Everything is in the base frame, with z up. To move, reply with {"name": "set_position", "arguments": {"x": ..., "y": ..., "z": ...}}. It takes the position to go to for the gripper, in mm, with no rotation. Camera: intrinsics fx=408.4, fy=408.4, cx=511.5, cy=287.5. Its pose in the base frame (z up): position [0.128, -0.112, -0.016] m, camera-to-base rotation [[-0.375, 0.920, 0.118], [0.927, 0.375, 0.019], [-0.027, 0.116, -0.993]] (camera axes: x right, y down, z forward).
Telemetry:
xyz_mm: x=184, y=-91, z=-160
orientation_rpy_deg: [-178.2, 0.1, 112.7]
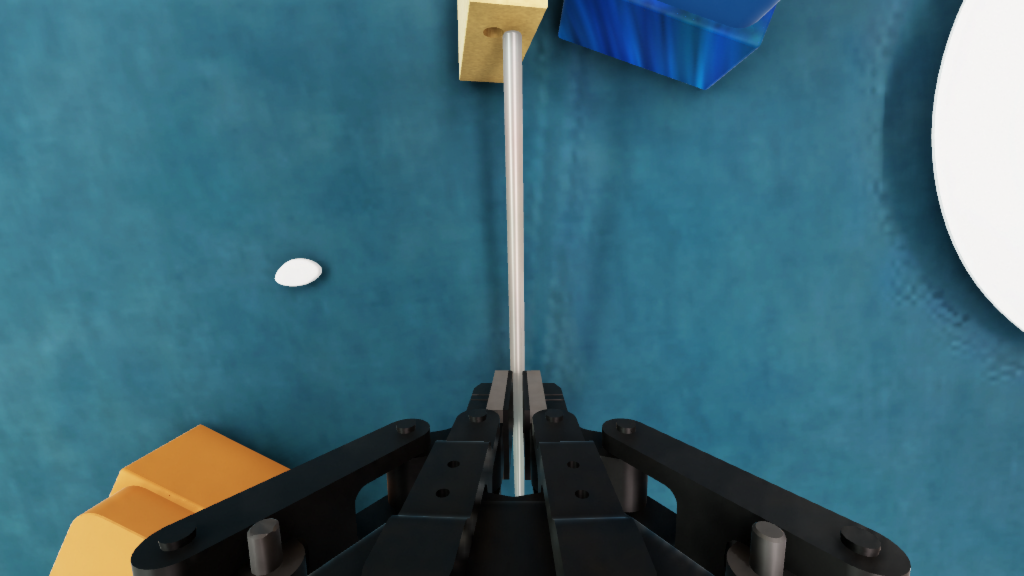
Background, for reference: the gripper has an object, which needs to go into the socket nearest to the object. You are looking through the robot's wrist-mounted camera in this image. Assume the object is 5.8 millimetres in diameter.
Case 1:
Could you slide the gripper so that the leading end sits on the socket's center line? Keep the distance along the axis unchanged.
{"name": "set_position", "arguments": {"x": 186, "y": -96, "z": -164}}

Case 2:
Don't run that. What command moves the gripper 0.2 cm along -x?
{"name": "set_position", "arguments": {"x": 182, "y": -91, "z": -160}}
